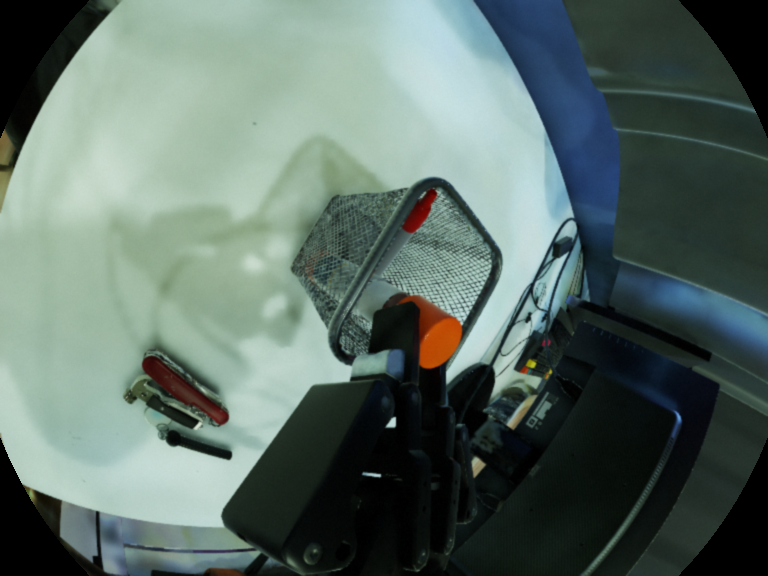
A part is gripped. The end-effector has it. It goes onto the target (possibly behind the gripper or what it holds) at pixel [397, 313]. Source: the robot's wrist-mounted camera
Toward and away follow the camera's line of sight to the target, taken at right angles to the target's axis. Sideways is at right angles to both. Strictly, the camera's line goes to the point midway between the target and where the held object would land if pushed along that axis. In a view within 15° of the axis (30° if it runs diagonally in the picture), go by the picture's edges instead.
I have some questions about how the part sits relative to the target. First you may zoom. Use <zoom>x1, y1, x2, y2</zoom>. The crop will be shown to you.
<zoom>340, 270, 470, 400</zoom>
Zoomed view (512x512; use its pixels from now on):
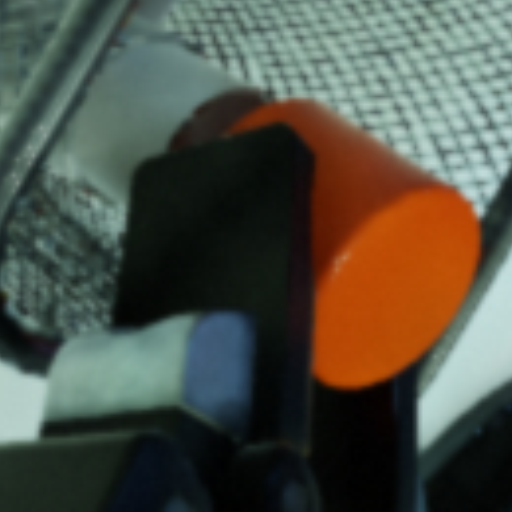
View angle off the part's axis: 48 degrees

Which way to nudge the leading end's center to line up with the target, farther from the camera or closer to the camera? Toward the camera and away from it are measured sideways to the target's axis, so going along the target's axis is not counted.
Closer

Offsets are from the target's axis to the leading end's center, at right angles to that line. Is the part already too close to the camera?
No

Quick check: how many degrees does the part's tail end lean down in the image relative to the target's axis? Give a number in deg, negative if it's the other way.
4

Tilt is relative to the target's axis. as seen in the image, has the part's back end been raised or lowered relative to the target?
it's been lowered.
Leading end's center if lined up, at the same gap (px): [261, 193]
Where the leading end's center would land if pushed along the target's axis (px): [236, 173]
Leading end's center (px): [270, 194]
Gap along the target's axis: 7.0 mm
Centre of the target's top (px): [227, 172]

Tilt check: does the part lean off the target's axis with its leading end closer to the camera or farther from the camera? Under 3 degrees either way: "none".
none
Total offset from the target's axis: 1.6 mm
